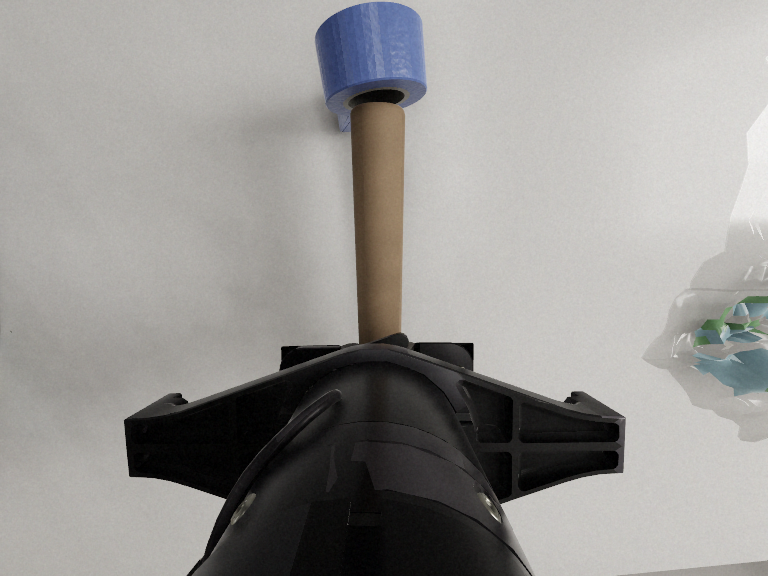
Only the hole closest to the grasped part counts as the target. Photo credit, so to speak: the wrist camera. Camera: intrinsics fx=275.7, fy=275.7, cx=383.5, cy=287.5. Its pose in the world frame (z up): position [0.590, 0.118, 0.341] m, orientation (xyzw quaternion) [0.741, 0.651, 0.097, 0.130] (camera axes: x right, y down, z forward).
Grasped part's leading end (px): (377, 108)
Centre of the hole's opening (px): (376, 100)
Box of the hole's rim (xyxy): [348, 89, 404, 110]
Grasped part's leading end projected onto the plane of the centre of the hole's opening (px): (376, 98)
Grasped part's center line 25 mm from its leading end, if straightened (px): (384, 166)
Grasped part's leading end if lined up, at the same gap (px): (377, 110)
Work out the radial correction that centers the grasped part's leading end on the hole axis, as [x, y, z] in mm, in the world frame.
[0.0, -0.2, -3.2]
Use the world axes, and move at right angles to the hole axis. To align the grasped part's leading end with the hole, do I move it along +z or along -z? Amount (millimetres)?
3 mm -z
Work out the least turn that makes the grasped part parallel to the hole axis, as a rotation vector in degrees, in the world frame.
[0, 0, 7]
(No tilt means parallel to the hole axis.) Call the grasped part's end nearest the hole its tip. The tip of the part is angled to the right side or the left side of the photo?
It is angled to the right side.
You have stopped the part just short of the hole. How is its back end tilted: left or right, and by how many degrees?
Left, 7°
